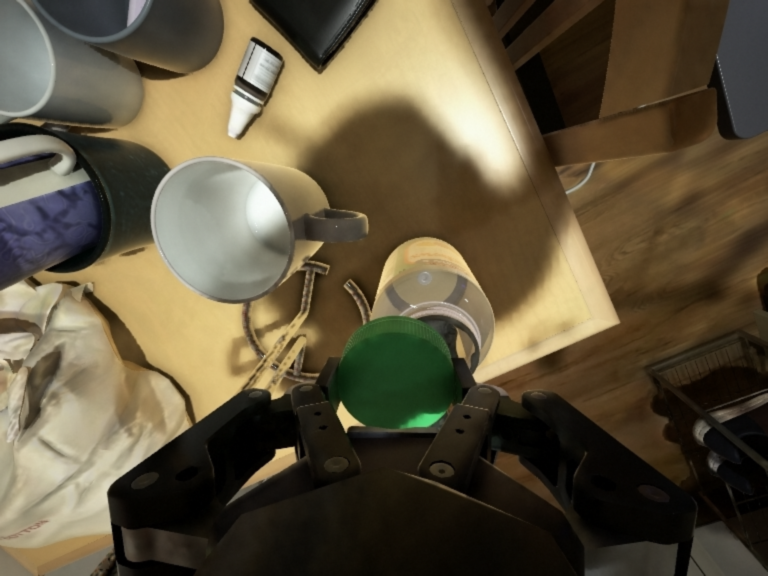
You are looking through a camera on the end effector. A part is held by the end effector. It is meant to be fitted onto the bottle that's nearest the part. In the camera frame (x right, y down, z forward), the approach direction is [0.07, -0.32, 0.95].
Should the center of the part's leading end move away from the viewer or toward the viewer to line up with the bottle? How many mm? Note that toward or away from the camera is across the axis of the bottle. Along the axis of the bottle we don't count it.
toward, 2.1 mm
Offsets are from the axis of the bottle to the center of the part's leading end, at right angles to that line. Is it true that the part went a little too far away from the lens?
Yes
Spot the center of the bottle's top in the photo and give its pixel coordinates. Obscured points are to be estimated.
(434, 355)
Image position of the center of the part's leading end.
(396, 365)
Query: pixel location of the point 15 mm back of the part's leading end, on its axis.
(395, 381)
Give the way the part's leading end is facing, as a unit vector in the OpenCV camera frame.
[0.06, -0.33, 0.94]
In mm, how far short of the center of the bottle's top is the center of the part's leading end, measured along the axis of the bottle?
6.4 mm
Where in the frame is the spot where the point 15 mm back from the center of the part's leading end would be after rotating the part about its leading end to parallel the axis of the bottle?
(395, 381)
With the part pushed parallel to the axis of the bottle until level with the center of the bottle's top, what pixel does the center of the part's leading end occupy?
(396, 359)
